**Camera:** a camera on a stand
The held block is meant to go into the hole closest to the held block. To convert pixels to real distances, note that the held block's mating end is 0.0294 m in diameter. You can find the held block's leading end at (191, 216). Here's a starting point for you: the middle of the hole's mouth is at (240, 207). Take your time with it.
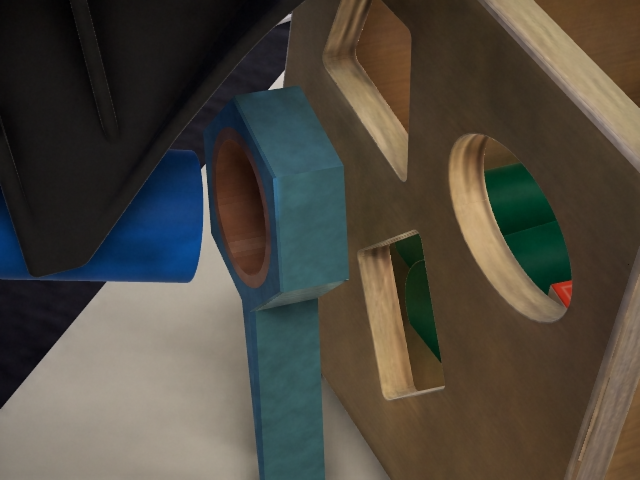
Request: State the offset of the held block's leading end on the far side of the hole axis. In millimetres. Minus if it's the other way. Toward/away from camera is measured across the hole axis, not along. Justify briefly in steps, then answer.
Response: Leading end at (191, 216), hole at (240, 207)
Gap along the axis ≈ 11.6 mm
Pushed straight in, it lands at (240, 207)
Its miss has a component of 0.0 px away from the camera
Scale that way ≈ 1.41 px/mm
Offset = 0.0 / 1.41 = 0.0 mm
=> 0.0

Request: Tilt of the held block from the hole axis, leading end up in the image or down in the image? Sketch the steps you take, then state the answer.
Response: Leading end at (191, 216)
10 mm back along its center line: (146, 215)
If it were straight, that would be at (148, 224)
The difference has a component of 9.5 px up in the image
At about 4.55 px/mm, that's 9.5 / 4.55 = 2.1 mm
Its back end leans asin(2.1 / 10) = 12° that way, so its leading end points down in the image
=> down

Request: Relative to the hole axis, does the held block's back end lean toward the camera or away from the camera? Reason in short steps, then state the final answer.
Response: Leading end at (191, 216)
10 mm back along its center line: (146, 215)
If it were straight, that would be at (148, 224)
The difference has a component of 1.2 px away from the camera
At about 1.19 px/mm, that's 1.2 / 1.19 = 1.0 mm
Its back end leans asin(1.0 / 10) = 6° that way, so its leading end points toward the camera
=> away

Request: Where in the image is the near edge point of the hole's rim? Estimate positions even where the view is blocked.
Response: (262, 203)

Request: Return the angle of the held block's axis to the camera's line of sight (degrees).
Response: 79 degrees

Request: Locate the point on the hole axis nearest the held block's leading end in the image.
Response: (191, 216)
